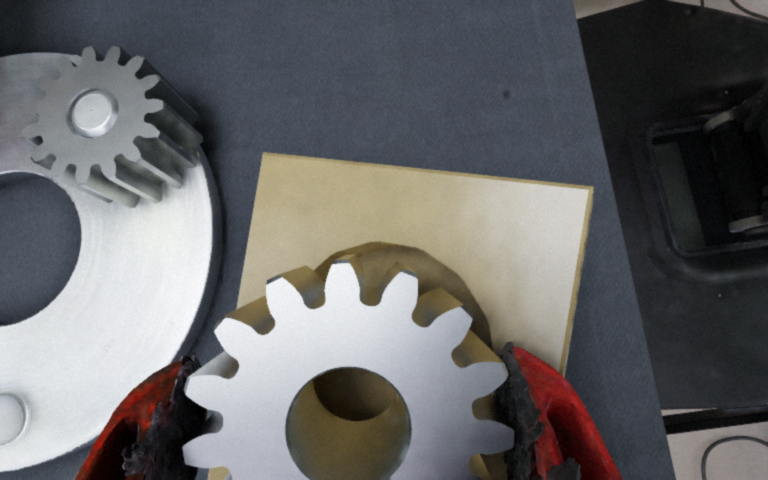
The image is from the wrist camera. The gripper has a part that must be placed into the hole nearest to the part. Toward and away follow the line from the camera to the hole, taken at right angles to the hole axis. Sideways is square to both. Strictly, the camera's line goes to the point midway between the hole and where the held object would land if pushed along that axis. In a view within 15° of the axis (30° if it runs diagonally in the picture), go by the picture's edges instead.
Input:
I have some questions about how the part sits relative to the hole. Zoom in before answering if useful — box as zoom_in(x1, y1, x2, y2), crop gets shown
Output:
zoom_in(130, 10, 600, 480)
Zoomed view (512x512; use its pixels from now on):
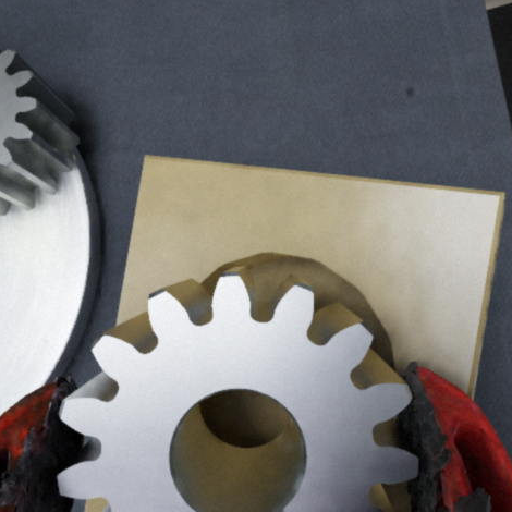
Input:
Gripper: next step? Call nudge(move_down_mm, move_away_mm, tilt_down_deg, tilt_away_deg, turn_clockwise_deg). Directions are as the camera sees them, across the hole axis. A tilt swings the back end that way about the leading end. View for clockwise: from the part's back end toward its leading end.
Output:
nudge(-1.8, -1.2, -12, 19, 0)
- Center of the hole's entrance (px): (270, 378)
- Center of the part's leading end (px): (247, 399)
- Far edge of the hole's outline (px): (168, 418)
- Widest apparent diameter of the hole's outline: 260 px
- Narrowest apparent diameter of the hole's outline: 232 px
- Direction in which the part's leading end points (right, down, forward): [-0.01, 0.00, 1.00]
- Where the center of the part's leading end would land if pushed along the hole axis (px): (268, 390)
